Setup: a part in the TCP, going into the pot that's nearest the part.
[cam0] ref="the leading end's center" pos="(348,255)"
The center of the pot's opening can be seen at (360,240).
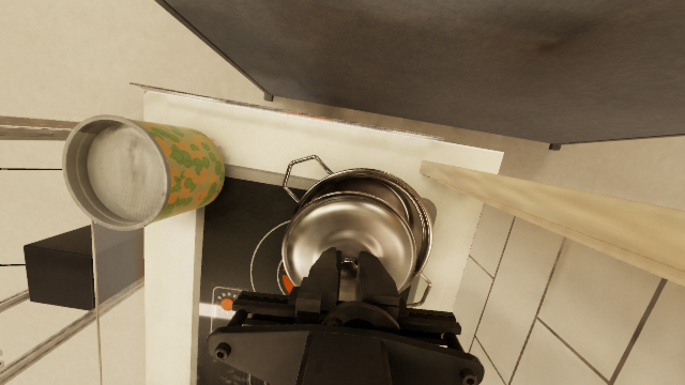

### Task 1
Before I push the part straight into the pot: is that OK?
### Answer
No. Tilt the part's tail end 3.3° closer to the camera, pivoting on its leading end. Shift the part 8.9 mm right and 7.9 mm closer to the camera. Then slide it straight in.
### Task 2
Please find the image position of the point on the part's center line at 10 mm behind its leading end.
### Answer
(348,263)
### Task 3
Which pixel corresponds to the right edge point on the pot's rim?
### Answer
(428,236)
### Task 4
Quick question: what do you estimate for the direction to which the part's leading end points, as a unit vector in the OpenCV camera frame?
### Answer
[0.04, -0.26, 0.96]
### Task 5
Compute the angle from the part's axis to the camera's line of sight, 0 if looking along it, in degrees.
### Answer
30.1
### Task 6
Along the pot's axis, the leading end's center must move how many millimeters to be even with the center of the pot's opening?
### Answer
5.8 mm
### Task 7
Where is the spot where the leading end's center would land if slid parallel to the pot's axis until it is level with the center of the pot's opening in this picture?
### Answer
(348,251)
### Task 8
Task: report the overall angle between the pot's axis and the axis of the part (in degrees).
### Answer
3.6
